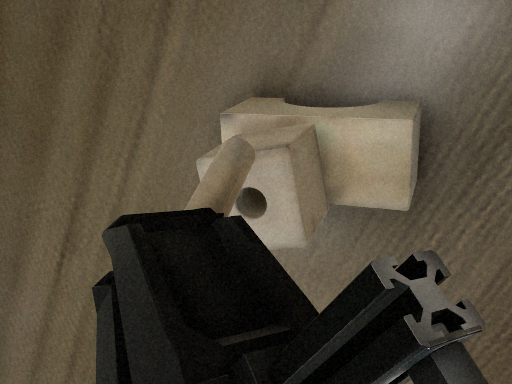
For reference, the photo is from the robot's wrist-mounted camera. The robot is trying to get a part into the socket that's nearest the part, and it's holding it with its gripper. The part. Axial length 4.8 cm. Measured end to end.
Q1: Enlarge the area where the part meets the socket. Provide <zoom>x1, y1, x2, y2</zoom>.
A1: <zoom>160, 20, 390, 250</zoom>
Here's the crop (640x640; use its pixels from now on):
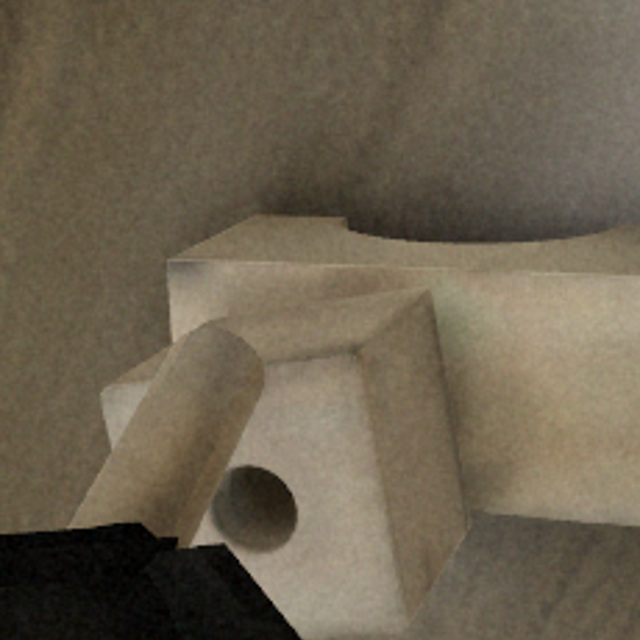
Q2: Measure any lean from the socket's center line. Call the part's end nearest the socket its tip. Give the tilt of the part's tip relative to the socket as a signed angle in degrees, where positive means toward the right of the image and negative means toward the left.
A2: -5°
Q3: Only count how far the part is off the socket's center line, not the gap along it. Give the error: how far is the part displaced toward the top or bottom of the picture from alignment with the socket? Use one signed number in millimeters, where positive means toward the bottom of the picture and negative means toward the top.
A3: -18 mm
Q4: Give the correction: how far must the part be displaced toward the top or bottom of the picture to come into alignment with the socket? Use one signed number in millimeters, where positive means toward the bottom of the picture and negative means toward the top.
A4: +18 mm
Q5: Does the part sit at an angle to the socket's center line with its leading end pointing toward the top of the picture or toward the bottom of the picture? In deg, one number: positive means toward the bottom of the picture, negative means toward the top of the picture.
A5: -16
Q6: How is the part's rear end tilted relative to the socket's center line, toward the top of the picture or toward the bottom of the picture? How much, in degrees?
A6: Down, 16 degrees
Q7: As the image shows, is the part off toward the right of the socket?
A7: Yes
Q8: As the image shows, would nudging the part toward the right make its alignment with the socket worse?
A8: Yes
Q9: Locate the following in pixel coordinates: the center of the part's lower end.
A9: (218, 368)
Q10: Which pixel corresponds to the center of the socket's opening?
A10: (252, 510)
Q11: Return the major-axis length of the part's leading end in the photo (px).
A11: 101 px
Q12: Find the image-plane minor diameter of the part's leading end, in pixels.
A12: 80 px
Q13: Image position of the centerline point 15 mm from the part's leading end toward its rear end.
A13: (168, 462)
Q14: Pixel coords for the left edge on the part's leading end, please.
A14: (170, 365)
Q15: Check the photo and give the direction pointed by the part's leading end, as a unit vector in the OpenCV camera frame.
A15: [0.25, -0.59, 0.77]
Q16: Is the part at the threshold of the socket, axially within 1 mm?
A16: No
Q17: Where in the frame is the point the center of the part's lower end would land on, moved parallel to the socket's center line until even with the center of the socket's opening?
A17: (258, 339)
